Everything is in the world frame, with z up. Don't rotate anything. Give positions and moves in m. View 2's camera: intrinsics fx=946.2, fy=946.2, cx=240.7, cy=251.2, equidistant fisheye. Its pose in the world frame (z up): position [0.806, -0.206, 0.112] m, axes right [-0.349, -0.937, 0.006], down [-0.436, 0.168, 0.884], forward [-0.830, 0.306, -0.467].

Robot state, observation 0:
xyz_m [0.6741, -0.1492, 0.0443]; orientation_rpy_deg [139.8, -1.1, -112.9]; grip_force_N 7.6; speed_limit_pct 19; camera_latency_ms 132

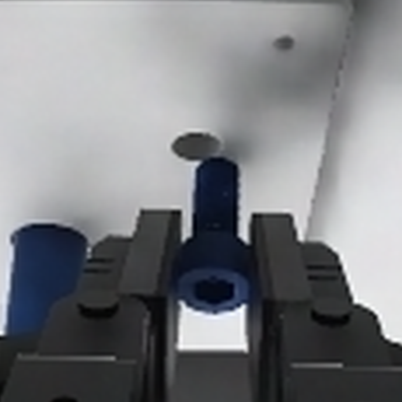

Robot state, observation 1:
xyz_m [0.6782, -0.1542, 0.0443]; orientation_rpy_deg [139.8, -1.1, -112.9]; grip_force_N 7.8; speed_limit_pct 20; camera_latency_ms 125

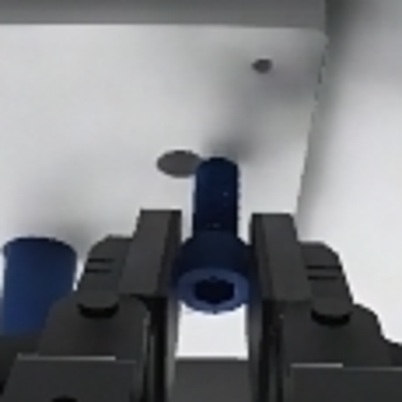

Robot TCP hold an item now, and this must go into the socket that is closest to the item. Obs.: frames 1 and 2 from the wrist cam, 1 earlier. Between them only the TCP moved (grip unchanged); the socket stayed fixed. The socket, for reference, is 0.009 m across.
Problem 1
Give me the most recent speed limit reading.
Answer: 20%
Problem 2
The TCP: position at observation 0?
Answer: [0.6741, -0.1492, 0.0443]
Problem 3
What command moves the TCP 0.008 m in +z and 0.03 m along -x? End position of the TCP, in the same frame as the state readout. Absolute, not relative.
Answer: [0.6482, -0.1542, 0.0523]
